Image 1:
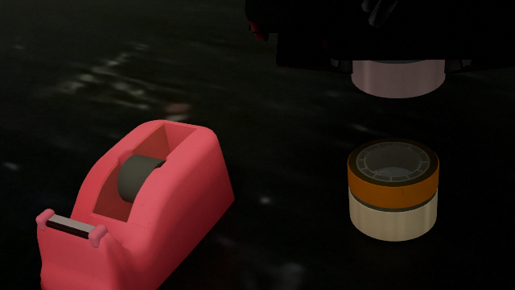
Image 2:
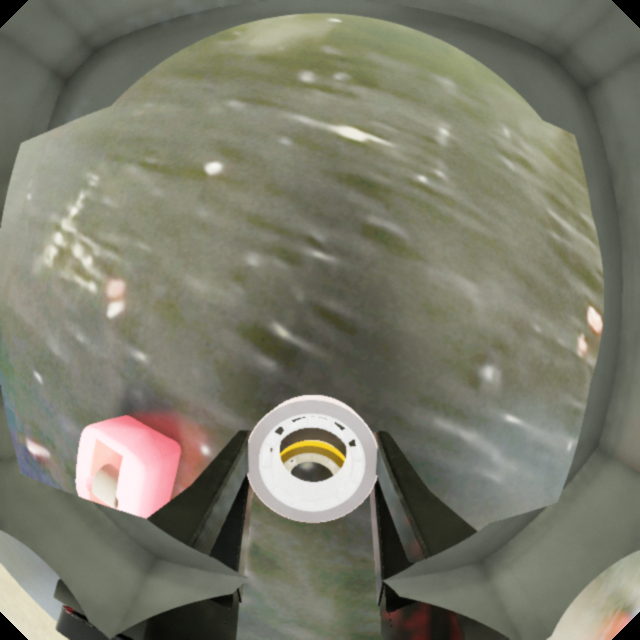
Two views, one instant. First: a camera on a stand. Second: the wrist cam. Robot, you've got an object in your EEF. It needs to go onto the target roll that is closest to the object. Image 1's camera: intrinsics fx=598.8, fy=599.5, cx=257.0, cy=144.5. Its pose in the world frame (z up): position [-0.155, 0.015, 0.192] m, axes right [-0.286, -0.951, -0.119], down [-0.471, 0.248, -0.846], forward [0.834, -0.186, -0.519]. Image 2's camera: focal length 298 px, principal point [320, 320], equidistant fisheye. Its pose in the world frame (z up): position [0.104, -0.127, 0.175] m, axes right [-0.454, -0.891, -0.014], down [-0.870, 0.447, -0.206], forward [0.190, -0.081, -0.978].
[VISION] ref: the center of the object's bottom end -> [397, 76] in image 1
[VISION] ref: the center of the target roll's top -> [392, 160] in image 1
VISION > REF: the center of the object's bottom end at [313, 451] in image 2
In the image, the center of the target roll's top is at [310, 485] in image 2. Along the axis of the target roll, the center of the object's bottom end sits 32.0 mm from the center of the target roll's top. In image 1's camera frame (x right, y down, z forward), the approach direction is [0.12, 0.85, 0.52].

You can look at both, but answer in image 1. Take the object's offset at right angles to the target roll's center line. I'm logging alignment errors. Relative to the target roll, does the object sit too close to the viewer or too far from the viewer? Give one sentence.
It sits too far from the viewer.
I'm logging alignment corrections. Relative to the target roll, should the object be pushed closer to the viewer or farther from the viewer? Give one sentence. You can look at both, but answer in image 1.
It should be pushed closer to the viewer.
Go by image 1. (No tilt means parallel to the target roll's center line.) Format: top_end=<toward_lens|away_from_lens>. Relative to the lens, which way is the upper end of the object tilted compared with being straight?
top_end=toward_lens
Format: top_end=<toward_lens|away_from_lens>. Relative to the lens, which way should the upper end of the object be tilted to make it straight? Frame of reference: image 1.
top_end=away_from_lens
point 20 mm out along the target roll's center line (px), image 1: [392, 124]
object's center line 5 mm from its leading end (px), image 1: [397, 66]
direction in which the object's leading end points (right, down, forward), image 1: [0.11, 0.83, 0.55]
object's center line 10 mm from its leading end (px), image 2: [312, 458]
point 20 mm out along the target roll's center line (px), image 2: [308, 500]
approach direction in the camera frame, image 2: [0.01, 0.21, 0.98]
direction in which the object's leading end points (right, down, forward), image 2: [0.00, 0.18, 0.98]
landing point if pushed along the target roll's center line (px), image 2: [315, 436]
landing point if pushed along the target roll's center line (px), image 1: [397, 133]
